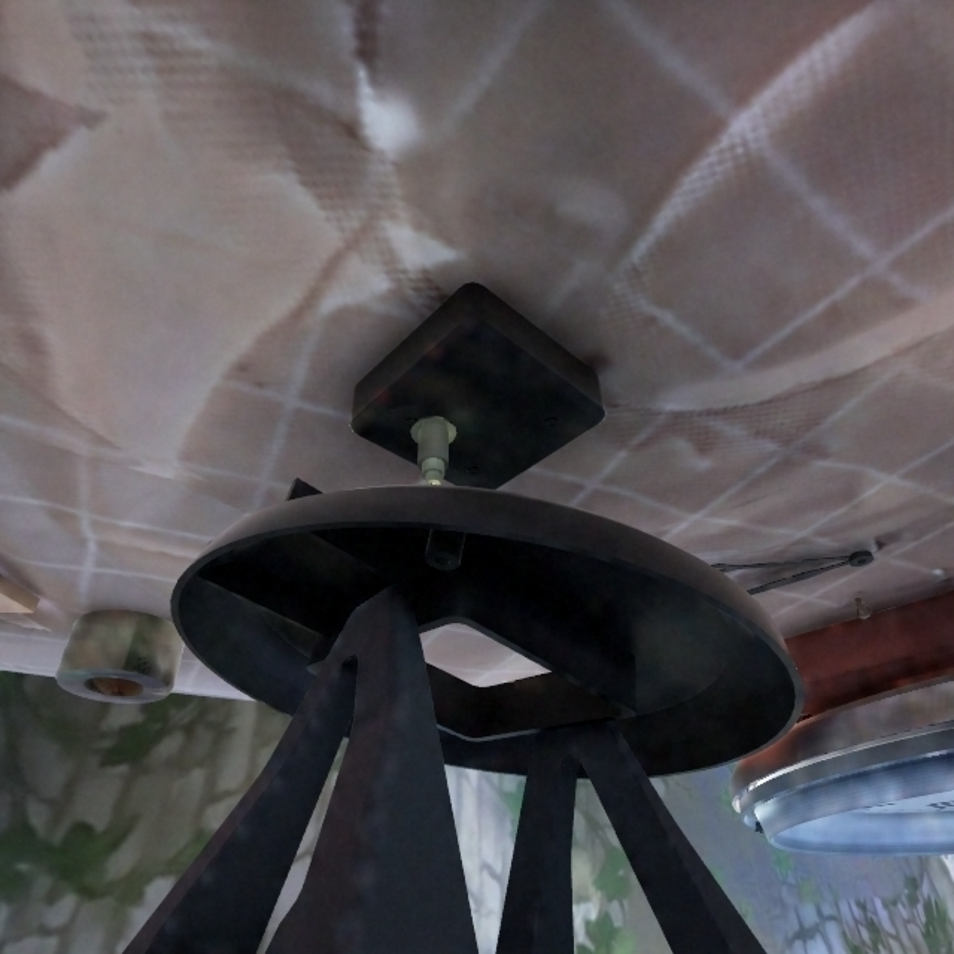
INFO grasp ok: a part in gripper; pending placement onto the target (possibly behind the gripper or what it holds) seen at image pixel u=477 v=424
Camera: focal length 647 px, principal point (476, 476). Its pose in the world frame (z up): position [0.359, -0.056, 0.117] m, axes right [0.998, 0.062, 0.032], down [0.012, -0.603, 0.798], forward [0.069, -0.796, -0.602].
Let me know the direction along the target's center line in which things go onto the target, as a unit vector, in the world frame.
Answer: [0.00, 0.00, -1.00]
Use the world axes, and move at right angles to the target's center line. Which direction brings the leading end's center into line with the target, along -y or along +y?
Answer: +y
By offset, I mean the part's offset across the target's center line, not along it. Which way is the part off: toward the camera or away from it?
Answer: Away from the camera, 22.2 mm.
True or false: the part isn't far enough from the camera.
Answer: False
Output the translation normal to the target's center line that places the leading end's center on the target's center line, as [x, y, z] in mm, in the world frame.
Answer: [0.9, 22.3, 0.0]
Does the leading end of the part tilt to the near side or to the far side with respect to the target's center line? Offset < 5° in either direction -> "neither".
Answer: neither
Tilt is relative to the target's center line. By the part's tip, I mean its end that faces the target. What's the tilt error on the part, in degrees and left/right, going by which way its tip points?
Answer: 10° right
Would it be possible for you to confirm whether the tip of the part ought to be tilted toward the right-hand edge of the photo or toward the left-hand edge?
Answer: It ought to be tilted toward the left-hand edge.
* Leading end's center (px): (474, 630)
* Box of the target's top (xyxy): [341, 315, 614, 502]
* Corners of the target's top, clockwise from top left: (341, 430), (472, 315), (614, 418), (481, 502)
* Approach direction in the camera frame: [-0.03, -0.80, 0.60]
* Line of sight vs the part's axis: 66°
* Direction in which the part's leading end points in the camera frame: [0.15, -0.78, 0.61]
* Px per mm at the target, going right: 4.2
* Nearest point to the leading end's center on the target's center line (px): (485, 584)
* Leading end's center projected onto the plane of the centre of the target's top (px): (469, 480)
